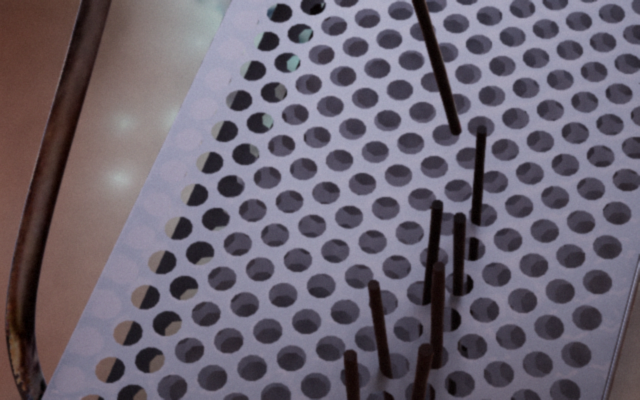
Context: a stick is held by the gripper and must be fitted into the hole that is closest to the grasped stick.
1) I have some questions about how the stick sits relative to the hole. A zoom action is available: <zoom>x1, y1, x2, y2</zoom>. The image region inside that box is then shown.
<zoom>280, 10, 580, 310</zoom>
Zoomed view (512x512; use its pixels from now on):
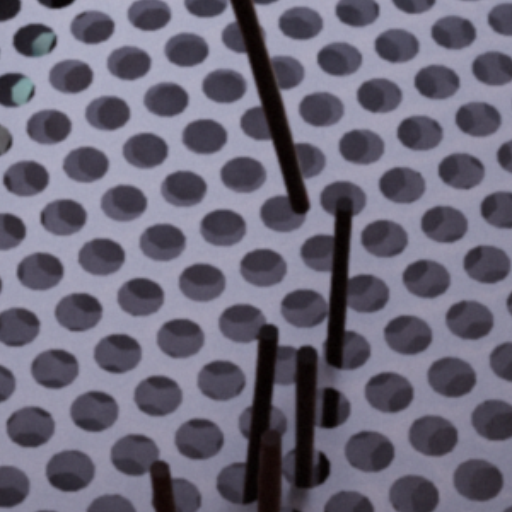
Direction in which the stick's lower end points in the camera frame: [0.24, 0.48, 0.84]
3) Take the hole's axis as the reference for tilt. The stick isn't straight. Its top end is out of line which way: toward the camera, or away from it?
toward
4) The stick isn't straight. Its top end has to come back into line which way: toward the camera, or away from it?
away
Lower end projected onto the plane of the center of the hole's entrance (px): (292, 363)
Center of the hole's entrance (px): (283, 365)
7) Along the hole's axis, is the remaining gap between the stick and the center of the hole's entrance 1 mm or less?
No
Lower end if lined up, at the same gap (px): (291, 209)
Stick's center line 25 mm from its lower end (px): (272, 117)
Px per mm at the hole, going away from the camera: 5.0
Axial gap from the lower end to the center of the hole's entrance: 44 mm
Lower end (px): (301, 206)
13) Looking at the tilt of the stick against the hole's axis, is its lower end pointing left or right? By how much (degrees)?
11° right
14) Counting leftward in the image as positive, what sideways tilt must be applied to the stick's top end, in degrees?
-11°
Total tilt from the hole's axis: 12°
